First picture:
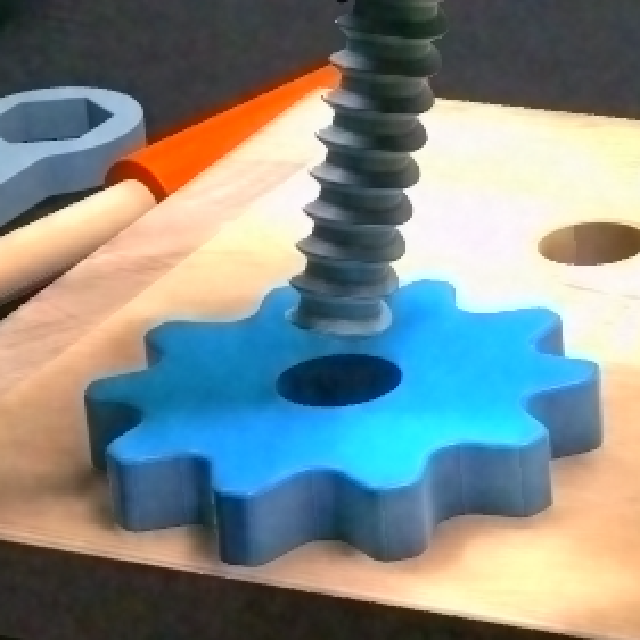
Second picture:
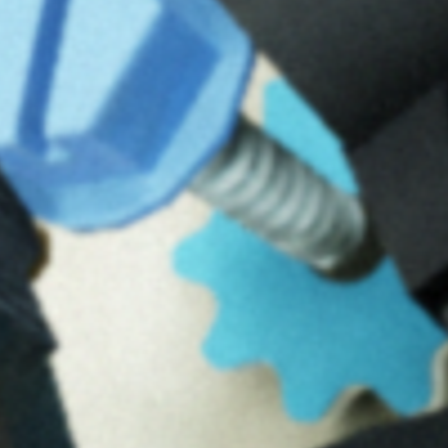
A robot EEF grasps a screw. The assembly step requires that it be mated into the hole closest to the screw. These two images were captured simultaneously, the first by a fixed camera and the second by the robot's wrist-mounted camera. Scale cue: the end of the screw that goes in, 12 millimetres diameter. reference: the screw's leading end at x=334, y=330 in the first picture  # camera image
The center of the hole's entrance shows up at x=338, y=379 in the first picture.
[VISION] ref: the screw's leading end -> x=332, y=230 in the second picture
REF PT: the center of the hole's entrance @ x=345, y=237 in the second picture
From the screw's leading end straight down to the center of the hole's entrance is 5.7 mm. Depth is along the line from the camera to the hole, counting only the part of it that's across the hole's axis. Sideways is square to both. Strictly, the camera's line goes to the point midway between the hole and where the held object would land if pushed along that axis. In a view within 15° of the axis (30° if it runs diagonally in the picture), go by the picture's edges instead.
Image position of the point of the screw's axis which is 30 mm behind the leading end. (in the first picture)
x=386, y=55
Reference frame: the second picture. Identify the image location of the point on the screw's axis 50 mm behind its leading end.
x=110, y=71
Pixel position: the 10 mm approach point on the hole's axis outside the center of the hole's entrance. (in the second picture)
x=323, y=226
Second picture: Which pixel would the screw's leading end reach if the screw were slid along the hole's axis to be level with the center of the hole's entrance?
x=344, y=237
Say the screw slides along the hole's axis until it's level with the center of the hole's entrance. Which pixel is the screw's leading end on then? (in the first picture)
x=339, y=379
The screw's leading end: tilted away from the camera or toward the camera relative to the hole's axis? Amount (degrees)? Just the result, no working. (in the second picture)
Toward, 15°
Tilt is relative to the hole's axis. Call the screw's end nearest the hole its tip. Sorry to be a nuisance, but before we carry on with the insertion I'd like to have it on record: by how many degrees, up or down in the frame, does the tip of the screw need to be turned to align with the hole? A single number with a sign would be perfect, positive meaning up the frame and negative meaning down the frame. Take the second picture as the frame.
+4°
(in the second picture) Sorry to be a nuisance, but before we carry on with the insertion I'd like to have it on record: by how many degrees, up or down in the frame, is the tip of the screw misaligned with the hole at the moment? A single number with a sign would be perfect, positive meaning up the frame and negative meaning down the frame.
-4°
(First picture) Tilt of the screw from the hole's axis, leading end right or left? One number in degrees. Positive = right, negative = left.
-15
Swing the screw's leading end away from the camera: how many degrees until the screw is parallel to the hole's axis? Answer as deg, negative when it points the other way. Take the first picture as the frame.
4
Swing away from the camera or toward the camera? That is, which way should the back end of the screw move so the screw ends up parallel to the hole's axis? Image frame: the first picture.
Toward
